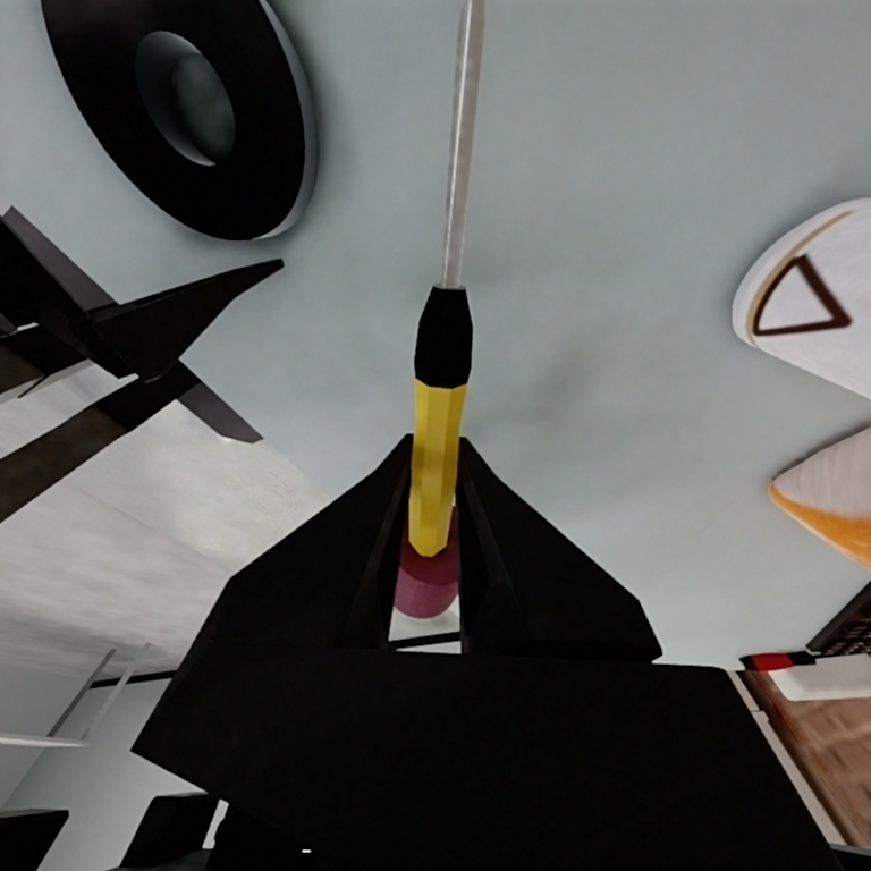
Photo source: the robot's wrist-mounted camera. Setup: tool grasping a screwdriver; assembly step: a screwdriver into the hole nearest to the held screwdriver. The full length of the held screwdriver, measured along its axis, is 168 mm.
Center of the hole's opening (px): [435, 536]
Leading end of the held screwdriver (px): [427, 545]
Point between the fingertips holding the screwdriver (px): [435, 447]
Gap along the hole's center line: 1.8 mm
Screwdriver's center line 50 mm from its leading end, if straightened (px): [450, 481]
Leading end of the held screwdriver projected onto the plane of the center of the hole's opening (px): [427, 547]

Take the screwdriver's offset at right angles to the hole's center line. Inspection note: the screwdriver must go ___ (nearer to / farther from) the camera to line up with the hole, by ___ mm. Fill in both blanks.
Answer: Farther from, 7.7 mm

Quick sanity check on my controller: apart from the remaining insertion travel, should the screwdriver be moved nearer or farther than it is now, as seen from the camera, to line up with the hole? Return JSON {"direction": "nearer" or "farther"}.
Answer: {"direction": "farther"}

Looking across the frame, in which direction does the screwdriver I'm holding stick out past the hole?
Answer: To the left.

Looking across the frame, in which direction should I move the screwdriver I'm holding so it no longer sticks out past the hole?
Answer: To the right.
